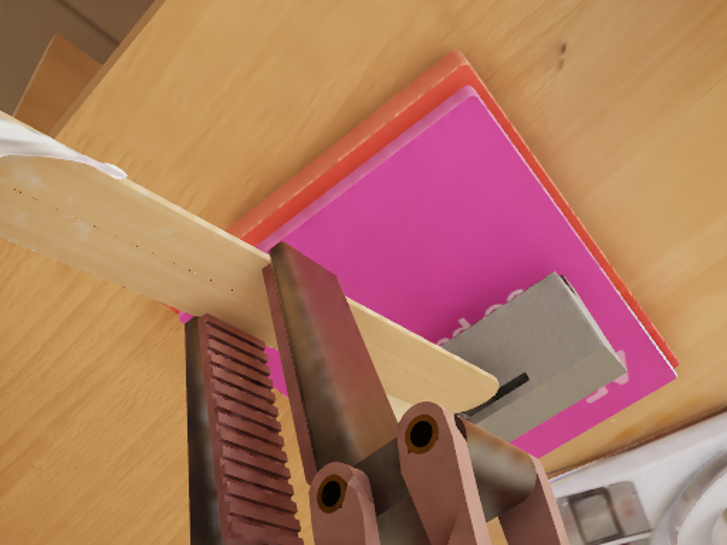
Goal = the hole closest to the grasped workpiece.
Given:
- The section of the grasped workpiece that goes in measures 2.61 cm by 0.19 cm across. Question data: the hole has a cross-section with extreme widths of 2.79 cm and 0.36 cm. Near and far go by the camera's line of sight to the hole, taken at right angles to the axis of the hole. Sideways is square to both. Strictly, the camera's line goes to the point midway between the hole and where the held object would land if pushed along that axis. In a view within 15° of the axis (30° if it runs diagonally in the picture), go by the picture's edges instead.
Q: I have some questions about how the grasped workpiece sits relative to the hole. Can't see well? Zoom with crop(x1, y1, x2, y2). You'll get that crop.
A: crop(310, 270, 580, 540)
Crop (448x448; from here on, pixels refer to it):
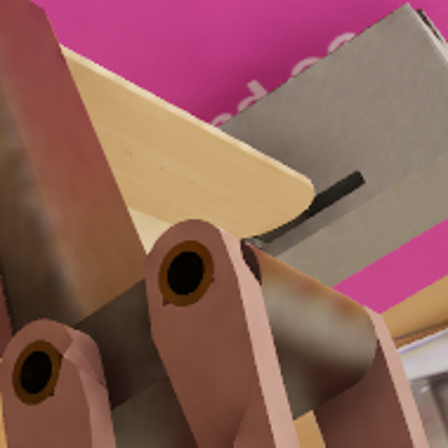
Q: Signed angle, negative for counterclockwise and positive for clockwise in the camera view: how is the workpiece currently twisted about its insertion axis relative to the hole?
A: 7.1°
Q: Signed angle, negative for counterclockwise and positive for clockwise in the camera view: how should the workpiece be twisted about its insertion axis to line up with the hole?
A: -7.1°
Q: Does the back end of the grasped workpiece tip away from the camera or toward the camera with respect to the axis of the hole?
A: Away
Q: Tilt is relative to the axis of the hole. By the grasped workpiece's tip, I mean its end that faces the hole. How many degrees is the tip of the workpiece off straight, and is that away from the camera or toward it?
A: 5.8°, toward the camera
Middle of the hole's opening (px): (308, 209)
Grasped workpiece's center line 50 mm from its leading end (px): (149, 158)
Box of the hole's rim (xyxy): [252, 169, 366, 249]
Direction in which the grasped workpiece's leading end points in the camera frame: [0.60, 0.36, 0.72]
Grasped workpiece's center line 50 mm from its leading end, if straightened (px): (174, 161)
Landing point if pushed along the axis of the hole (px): (297, 230)
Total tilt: 6.1°
